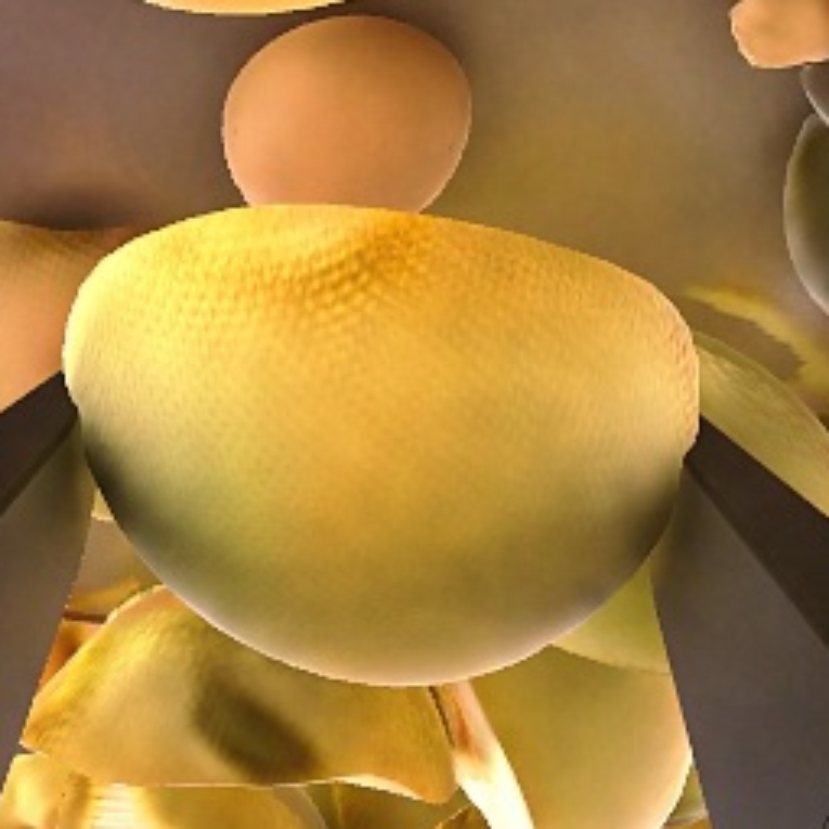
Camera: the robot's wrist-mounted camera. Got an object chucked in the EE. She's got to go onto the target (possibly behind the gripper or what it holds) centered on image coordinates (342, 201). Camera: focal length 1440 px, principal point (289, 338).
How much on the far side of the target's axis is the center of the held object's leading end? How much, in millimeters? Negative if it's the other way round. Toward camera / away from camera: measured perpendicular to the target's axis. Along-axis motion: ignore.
-6.2
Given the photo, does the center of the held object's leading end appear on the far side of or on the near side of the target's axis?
near side
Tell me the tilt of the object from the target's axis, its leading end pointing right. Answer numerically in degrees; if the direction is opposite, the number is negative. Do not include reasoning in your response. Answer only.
1
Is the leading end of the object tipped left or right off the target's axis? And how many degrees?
1° right
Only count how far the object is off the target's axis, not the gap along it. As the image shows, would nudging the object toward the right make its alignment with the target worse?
Yes
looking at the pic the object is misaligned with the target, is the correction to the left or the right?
to the left
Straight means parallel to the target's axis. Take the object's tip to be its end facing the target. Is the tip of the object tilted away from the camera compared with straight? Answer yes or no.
no
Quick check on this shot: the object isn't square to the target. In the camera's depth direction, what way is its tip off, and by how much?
Toward the camera, 4°
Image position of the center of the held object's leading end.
(374, 373)
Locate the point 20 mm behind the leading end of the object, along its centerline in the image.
(367, 549)
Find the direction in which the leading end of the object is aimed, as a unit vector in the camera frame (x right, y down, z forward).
[0.07, -0.83, 0.55]
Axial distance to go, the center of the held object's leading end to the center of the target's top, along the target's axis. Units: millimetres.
29.8 mm
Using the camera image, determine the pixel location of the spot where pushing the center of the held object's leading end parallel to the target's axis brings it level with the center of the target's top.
(379, 165)
